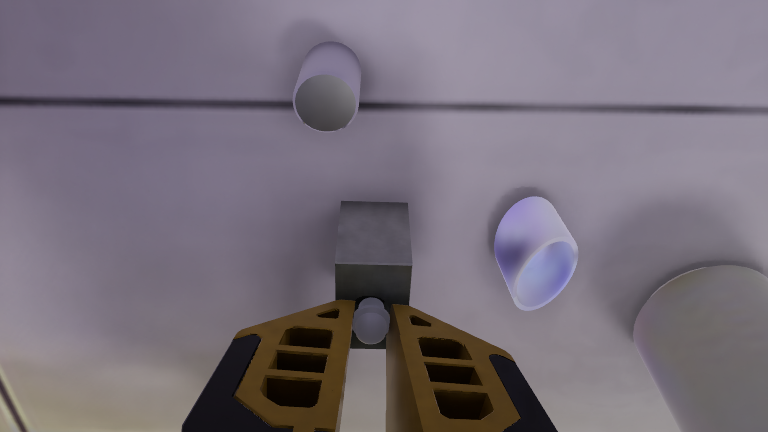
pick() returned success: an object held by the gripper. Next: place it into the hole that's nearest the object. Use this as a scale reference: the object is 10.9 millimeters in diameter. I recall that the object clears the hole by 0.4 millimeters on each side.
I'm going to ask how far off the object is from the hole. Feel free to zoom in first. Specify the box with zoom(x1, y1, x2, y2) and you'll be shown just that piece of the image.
zoom(310, 240, 420, 350)
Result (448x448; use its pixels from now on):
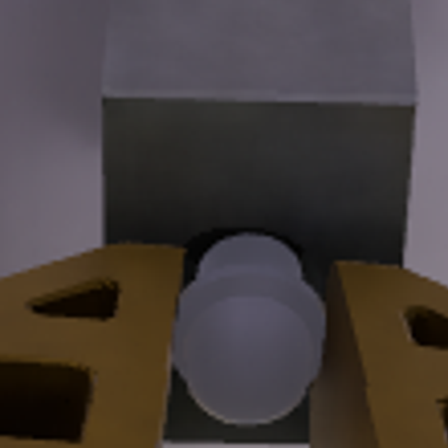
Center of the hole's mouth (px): (240, 289)
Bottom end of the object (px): (249, 277)
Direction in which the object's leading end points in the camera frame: [-0.01, -0.45, 0.89]
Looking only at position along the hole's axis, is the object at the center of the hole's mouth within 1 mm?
Yes
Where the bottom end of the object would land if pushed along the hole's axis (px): (250, 272)
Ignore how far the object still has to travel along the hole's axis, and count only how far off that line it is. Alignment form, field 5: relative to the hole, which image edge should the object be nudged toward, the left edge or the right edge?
Left edge
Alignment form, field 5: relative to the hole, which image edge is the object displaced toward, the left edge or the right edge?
Right edge
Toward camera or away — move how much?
2 mm away from the camera.
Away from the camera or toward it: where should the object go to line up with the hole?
Away from it
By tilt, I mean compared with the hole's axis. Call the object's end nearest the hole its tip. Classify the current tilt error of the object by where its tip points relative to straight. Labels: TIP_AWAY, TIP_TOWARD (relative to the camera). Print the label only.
TIP_AWAY
